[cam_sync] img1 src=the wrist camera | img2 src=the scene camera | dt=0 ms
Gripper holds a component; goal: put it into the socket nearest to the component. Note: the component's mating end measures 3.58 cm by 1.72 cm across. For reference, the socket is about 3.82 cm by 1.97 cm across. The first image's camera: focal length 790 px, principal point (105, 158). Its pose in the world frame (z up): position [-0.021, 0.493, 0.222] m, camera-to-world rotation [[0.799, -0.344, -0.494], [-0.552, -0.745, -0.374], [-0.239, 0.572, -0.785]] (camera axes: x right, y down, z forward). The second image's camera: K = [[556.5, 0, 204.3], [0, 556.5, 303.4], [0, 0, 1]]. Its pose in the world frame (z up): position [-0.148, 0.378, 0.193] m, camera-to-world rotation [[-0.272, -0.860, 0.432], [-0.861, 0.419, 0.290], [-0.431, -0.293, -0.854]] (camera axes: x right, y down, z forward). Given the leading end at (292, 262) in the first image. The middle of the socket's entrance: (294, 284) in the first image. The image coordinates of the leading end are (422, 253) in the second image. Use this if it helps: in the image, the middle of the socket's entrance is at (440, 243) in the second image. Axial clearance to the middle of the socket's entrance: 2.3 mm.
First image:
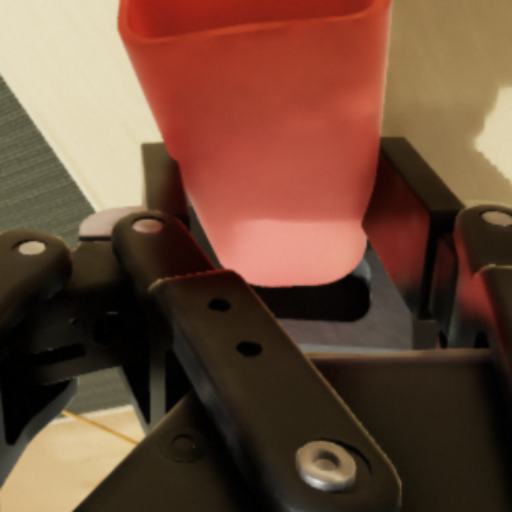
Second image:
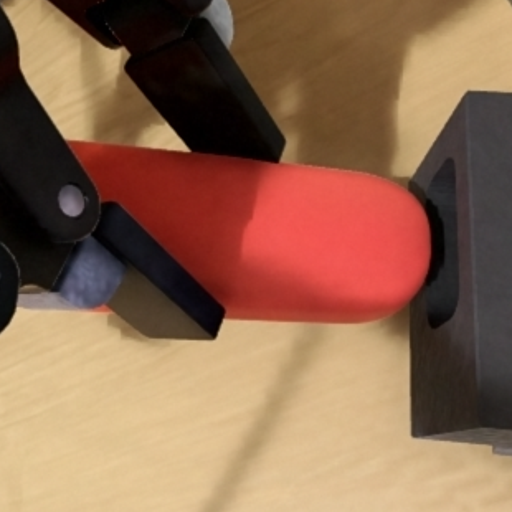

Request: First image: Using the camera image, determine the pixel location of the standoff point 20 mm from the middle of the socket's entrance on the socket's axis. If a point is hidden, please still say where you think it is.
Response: (288, 251)
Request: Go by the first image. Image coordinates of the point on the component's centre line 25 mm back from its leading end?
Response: (285, 219)
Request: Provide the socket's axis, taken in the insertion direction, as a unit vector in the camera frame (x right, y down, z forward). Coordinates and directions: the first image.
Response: [0.27, 0.53, 0.81]
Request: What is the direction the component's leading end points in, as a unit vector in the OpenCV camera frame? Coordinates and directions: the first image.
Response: [0.26, 0.52, 0.81]
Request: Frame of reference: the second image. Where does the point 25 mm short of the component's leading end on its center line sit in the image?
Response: (317, 244)
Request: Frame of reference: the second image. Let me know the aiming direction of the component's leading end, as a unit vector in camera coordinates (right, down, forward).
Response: [0.99, 0.09, -0.06]
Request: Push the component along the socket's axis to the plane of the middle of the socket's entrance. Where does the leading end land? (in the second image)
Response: (432, 254)
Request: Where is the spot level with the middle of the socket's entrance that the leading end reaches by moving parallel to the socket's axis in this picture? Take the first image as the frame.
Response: (293, 265)
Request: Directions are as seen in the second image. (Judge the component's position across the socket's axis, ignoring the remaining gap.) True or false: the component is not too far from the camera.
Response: False
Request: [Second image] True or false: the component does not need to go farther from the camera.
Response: True
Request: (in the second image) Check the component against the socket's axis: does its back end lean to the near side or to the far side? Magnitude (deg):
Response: 0°
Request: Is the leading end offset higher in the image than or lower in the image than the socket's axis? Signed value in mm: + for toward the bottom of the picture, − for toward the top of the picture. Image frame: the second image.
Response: 2.5
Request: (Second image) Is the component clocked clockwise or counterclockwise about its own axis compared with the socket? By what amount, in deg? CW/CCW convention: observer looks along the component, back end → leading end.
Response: 5° counterclockwise
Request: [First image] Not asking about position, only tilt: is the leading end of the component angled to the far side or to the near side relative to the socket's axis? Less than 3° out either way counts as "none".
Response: none
